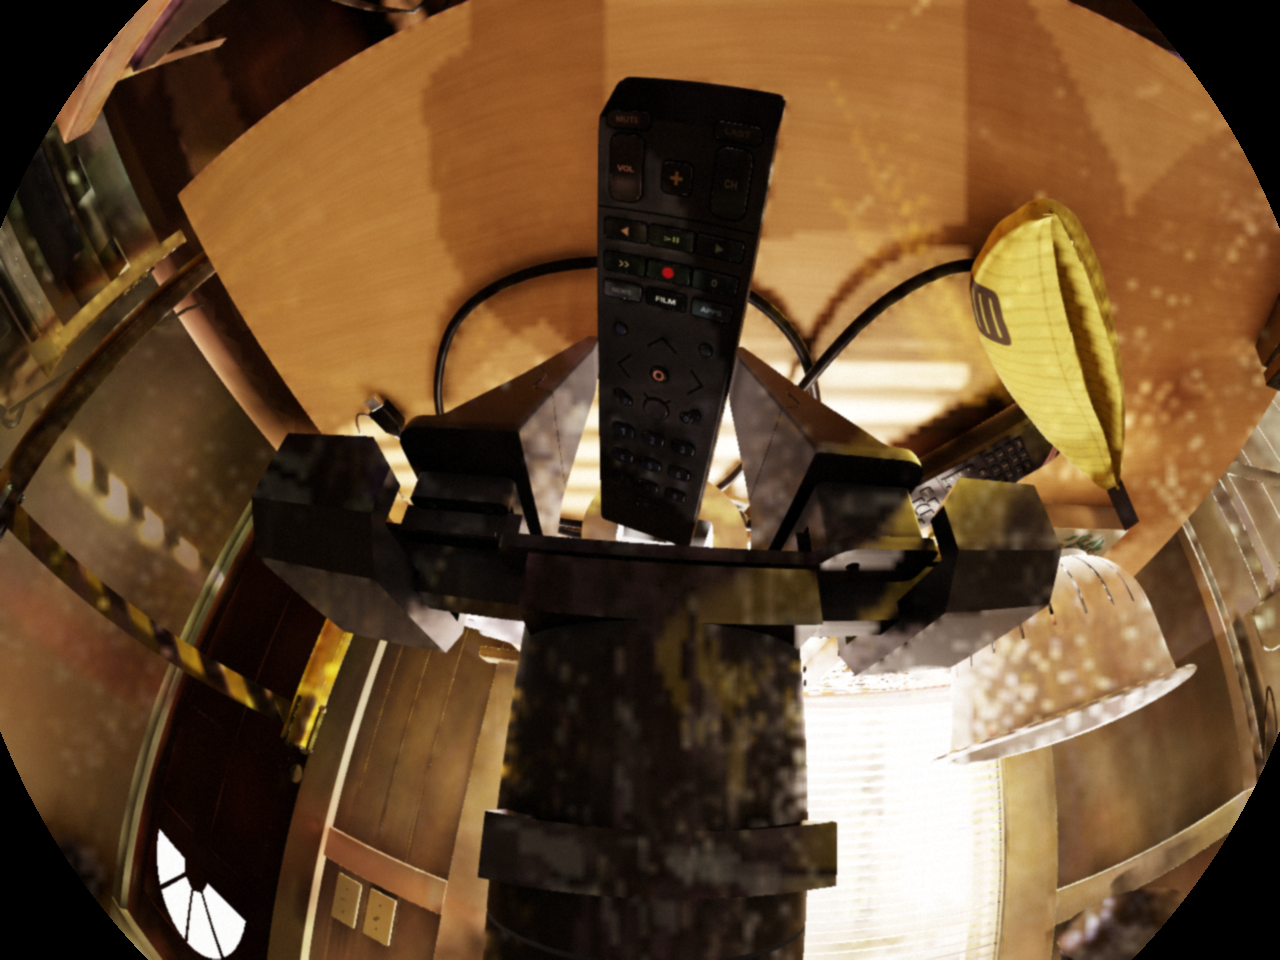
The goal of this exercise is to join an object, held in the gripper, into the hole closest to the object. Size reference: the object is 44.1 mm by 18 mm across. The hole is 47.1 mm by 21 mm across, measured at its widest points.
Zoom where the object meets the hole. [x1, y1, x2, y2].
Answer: [380, 190, 870, 680]
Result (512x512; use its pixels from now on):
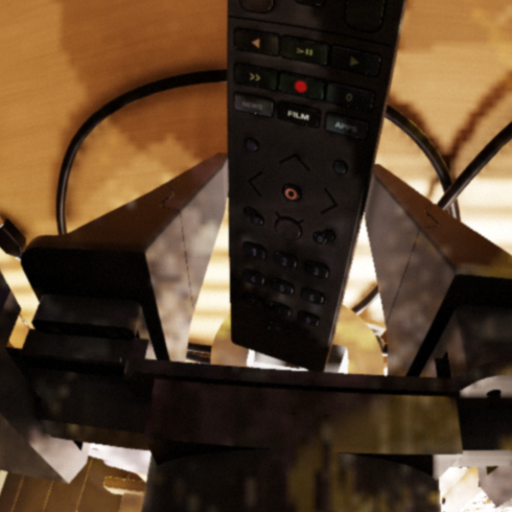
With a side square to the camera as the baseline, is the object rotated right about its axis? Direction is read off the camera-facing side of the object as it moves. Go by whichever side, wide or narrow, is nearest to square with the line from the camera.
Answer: no
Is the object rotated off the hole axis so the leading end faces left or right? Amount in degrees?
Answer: right, 1°
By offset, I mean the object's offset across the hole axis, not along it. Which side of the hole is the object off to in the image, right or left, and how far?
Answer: Left, 9 mm
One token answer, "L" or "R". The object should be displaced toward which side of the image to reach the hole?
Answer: R
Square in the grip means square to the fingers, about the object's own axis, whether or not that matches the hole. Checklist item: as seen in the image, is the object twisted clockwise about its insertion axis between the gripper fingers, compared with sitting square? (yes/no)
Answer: Yes
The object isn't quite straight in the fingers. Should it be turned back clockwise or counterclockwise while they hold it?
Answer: It should be turned back counterclockwise, 18 degrees.
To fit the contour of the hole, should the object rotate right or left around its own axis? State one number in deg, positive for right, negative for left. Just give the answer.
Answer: 12
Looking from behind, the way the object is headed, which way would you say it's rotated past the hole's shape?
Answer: Clockwise.
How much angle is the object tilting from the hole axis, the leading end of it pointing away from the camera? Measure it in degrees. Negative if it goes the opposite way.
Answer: 0
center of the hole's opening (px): [299, 357]
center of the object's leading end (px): [282, 345]
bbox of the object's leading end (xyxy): [232, 320, 328, 374]
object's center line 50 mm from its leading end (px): [290, 269]
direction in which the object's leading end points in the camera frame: [-0.05, 0.64, 0.77]
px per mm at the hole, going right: 2.1
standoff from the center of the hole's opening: 9 mm
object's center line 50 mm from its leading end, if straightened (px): [293, 269]
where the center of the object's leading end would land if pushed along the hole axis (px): [280, 356]
